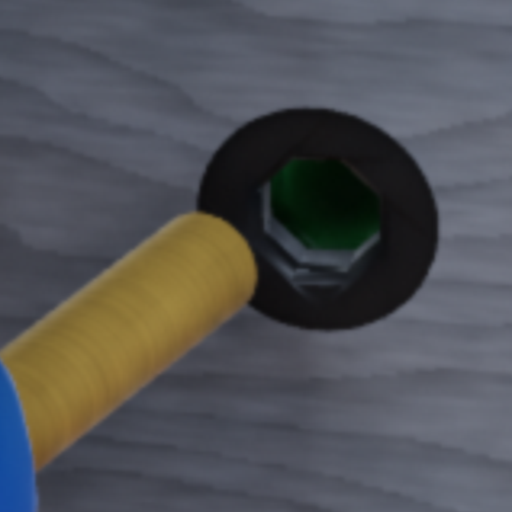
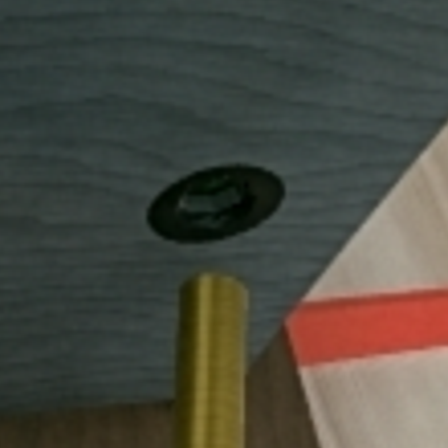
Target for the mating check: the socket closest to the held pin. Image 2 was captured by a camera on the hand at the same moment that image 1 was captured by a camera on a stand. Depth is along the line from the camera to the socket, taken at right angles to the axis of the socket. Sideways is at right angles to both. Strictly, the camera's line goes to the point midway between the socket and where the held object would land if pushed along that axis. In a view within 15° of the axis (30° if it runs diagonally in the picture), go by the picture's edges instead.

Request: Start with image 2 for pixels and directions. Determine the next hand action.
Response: Tilt the held pin's back end 12 degrees right and 8 degrees farther from the camera, pivoting on its leading end. Shift the held pin 2.9 mm right and 4.7 mm farther from the camera. Then push it straight in.
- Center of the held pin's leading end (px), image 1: [210, 261]
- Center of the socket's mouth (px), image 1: [319, 219]
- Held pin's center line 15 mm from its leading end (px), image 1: [109, 340]
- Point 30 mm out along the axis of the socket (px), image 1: [229, 394]
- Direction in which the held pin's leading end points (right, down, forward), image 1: [0.38, -0.37, 0.84]
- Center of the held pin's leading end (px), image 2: [213, 289]
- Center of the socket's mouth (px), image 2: [216, 204]
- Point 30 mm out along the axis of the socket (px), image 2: [267, 411]
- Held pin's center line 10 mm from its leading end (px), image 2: [210, 359]
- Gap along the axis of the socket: 14.7 mm
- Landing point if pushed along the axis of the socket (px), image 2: [189, 190]
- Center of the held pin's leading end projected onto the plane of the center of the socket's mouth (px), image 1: [254, 179]
